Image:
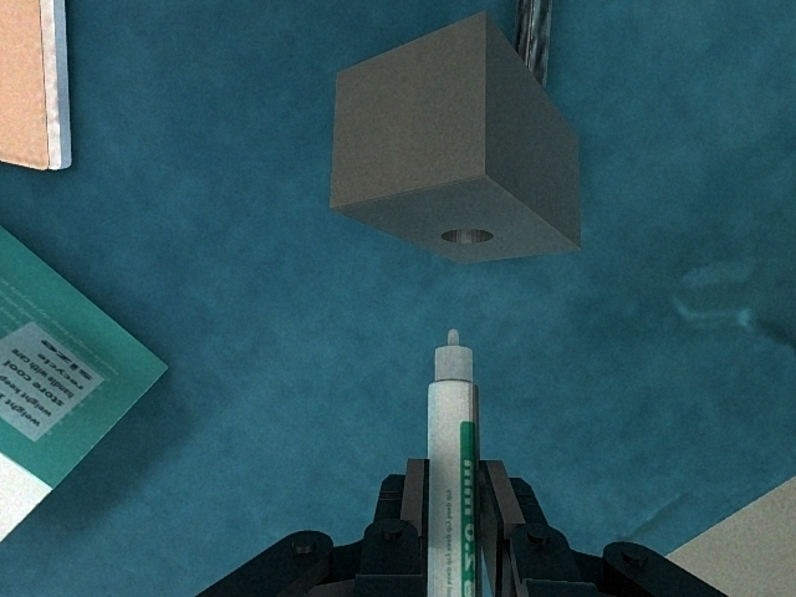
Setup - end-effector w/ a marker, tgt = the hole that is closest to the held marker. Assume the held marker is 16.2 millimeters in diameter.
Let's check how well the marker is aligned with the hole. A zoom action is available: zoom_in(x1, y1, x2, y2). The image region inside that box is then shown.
zoom_in(340, 170, 710, 540)
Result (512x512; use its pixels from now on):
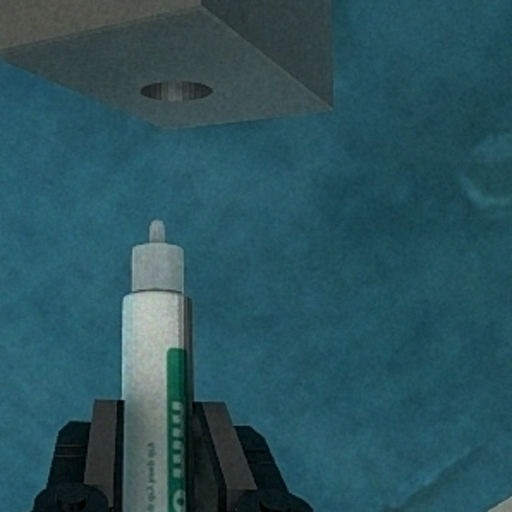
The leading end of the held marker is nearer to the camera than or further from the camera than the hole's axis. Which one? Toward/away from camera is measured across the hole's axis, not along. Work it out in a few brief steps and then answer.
Leading end at [157, 220], hole at [176, 91]
Gap along the axis ≈ 30.3 mm
Pushed straight in, it lands at [158, 100]
Its miss has a component of 8.4 px further from the camera
Scale that way ≈ 1.1 px/mm
Offset = 8.4 / 1.1 = 7.6 mm
Answer: further
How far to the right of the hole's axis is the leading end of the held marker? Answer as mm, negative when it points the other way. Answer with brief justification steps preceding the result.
Leading end at [157, 220], hole at [176, 91]
Gap along the axis ≈ 30.3 mm
Pushed straight in, it lands at [158, 100]
Its miss has a component of 17.1 px to the left
Scale that way ≈ 4.09 px/mm
Offset = 17.1 / 4.09 = 4.2 mm
Answer: -4.2
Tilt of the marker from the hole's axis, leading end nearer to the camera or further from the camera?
further
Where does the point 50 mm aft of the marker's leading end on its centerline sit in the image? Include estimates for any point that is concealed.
[158, 437]
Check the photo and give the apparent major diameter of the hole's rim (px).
72 px
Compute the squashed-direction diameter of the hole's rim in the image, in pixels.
20 px
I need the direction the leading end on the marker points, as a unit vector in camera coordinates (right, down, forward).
[0.03, -0.94, 0.35]
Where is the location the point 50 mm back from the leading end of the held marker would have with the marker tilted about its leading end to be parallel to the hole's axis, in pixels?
[154, 433]
